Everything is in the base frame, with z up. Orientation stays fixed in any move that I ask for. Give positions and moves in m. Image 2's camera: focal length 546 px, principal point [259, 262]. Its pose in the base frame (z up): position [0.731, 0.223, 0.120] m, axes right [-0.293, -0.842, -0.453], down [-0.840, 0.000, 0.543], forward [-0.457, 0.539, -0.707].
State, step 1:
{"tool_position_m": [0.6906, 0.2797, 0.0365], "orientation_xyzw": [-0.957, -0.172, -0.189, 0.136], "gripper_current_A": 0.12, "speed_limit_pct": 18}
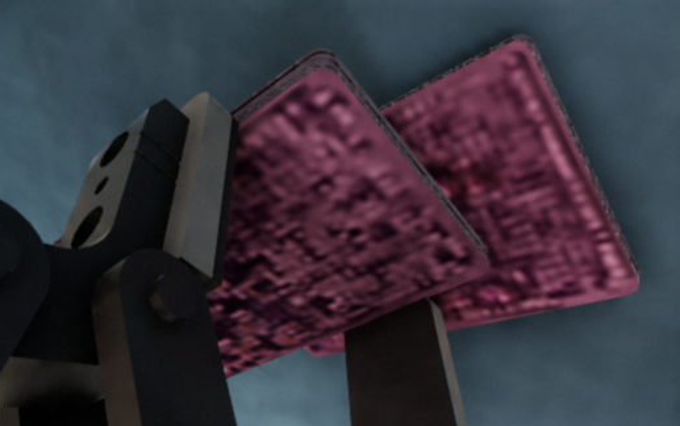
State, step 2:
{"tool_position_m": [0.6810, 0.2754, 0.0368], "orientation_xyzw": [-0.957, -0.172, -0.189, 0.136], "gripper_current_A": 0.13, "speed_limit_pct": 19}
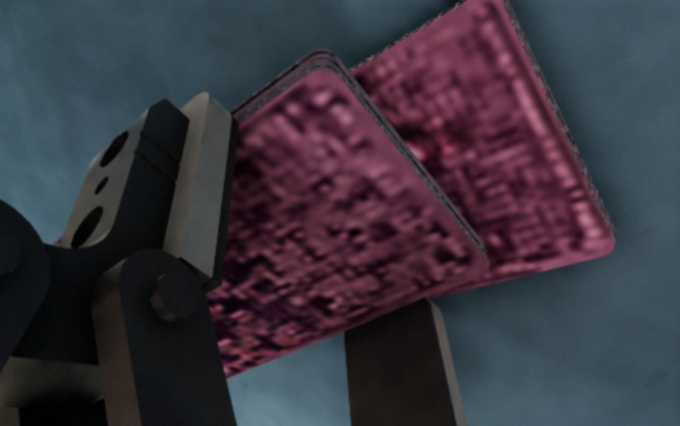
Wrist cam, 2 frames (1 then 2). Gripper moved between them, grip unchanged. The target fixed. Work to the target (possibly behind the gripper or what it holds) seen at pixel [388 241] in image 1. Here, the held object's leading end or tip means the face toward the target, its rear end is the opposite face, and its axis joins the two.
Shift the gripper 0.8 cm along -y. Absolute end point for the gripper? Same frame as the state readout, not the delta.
[0.6810, 0.2674, 0.0368]
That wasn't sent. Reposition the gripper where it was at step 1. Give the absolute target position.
[0.6906, 0.2797, 0.0365]
